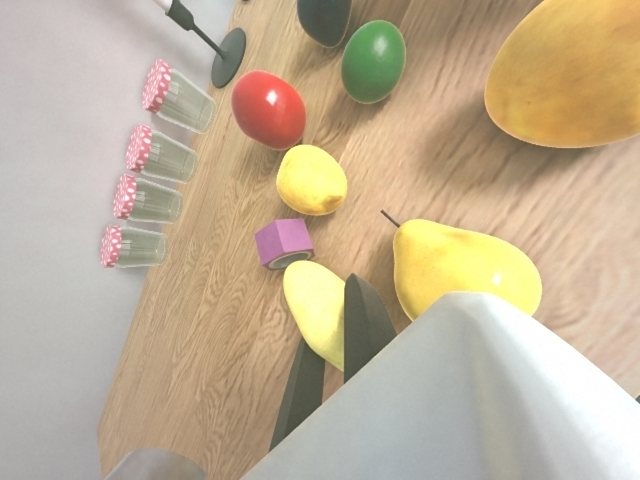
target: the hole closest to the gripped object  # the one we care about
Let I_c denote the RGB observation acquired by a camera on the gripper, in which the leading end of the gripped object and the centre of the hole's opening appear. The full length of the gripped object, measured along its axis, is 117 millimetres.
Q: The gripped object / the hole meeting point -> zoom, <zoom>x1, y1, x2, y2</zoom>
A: <zoom>230, 230, 370, 370</zoom>
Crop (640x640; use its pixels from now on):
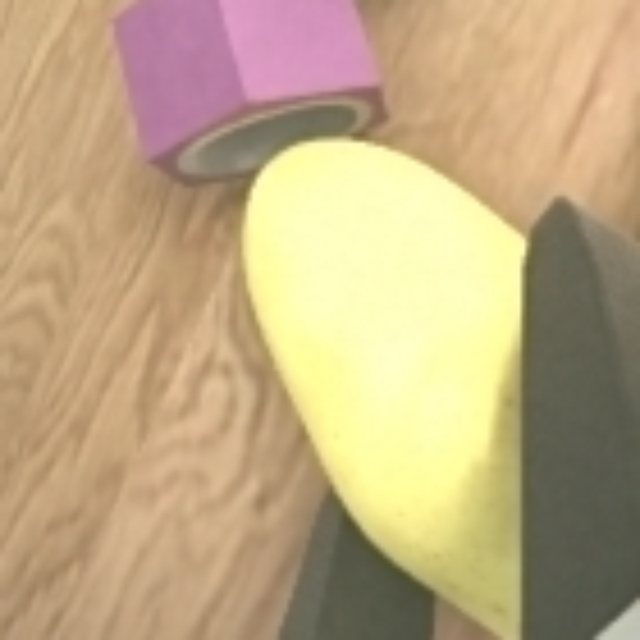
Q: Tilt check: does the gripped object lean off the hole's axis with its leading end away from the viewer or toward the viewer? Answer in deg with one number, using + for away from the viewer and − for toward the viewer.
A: 9.6
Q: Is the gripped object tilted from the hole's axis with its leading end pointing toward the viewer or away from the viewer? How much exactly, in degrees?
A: away, 9.6 degrees
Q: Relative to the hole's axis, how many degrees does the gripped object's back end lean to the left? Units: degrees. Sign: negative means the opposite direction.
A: -22.2
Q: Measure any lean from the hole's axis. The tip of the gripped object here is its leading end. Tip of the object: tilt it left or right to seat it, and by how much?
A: Right by 22.2°
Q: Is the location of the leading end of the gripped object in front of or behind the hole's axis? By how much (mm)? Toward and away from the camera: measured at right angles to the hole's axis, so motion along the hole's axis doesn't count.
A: Hard to tell from this view: somewhere between 16 mm in front and 1 mm in front. A closer look or another angle would help.
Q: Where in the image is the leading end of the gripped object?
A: (277, 162)
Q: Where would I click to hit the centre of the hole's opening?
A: (276, 139)
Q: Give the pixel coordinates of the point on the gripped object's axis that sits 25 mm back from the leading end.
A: (350, 247)
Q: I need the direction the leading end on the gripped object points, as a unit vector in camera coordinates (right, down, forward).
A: [-0.65, -0.65, 0.39]
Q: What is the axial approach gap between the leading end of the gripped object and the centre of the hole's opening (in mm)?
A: 6 mm
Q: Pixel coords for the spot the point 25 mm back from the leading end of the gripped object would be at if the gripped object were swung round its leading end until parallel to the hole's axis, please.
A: (309, 275)
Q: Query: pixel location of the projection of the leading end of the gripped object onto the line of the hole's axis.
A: (284, 164)
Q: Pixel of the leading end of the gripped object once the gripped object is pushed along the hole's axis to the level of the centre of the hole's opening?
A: (270, 136)
